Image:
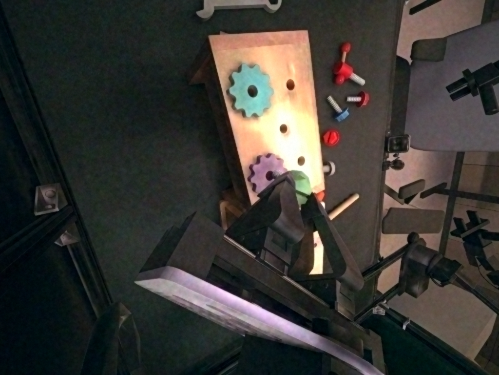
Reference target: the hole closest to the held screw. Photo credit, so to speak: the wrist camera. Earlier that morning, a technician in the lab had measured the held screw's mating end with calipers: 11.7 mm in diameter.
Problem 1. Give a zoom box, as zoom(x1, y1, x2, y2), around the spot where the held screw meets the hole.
zoom(220, 130, 320, 230)
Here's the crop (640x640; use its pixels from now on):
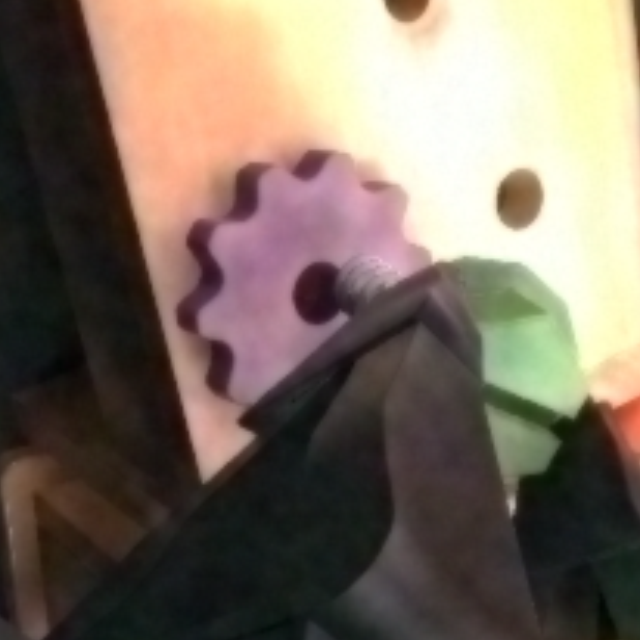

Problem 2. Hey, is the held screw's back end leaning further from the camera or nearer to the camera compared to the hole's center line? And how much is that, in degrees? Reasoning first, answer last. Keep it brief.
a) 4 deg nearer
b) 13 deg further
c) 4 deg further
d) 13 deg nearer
Leading end at (360, 281)
50 mm back along its center line: (474, 378)
If it were straight, that would be at (559, 327)
The difference has a component of 57.7 px nearer to the camera
At about 5.15 px/mm, that's 57.7 / 5.15 = 11.2 mm
Its back end leans asin(11.2 / 50) = 13° that way, so its leading end points further from the camera
Answer: d

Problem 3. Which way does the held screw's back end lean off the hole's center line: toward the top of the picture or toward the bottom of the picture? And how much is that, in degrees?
down, 11 deg
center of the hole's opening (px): (320, 293)
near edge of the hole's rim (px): (294, 287)
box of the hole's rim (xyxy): [293, 262, 346, 324]
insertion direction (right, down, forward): [-0.46, -0.19, 0.87]
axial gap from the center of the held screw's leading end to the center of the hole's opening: 12.3 mm
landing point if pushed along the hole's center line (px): (323, 272)
